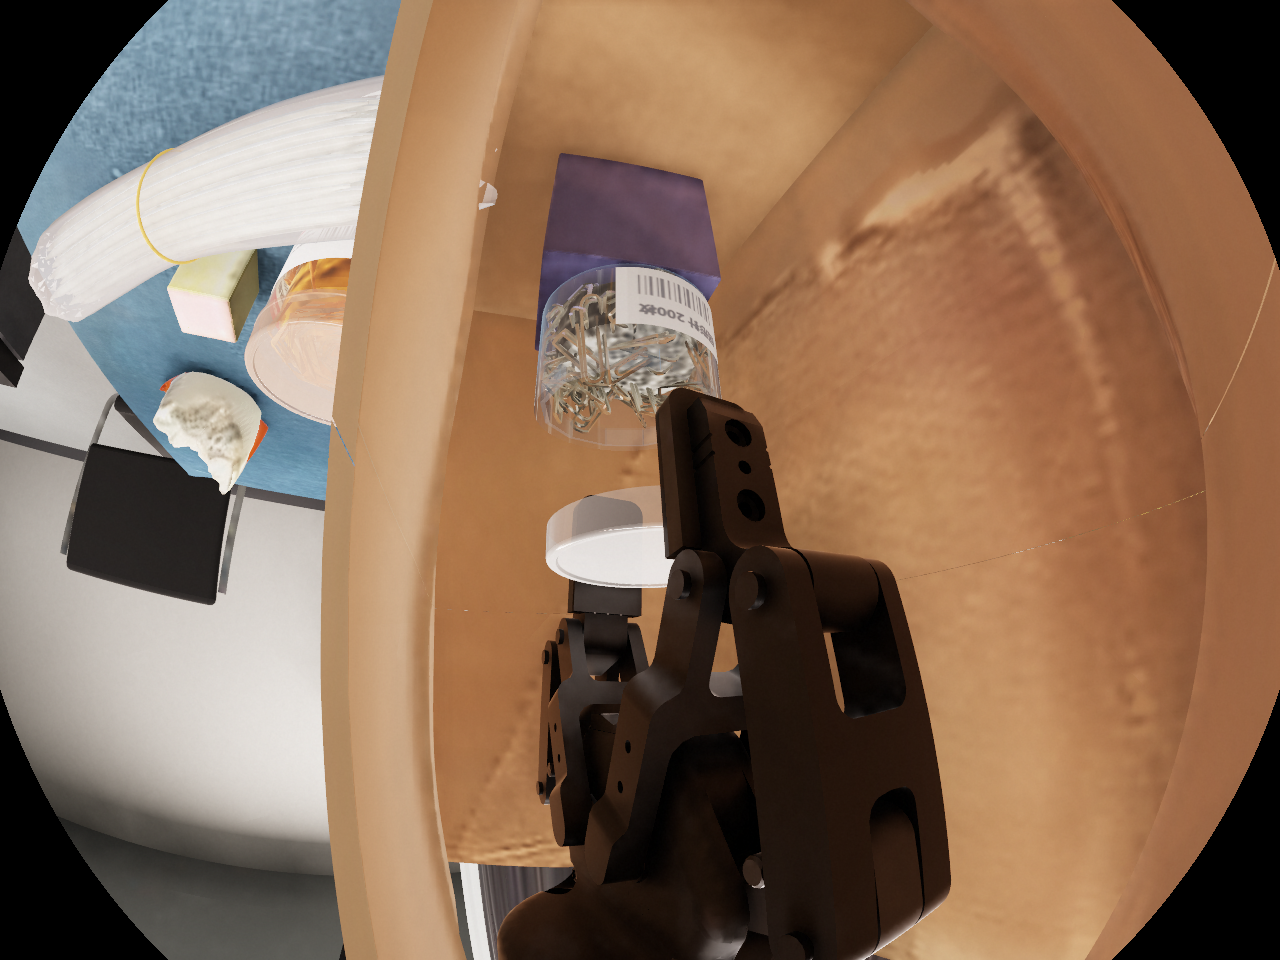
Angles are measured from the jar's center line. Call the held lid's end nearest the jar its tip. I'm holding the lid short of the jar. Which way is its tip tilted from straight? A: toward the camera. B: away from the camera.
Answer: B

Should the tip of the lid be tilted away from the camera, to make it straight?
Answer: No

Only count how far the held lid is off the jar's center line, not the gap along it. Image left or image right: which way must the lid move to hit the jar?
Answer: Image left
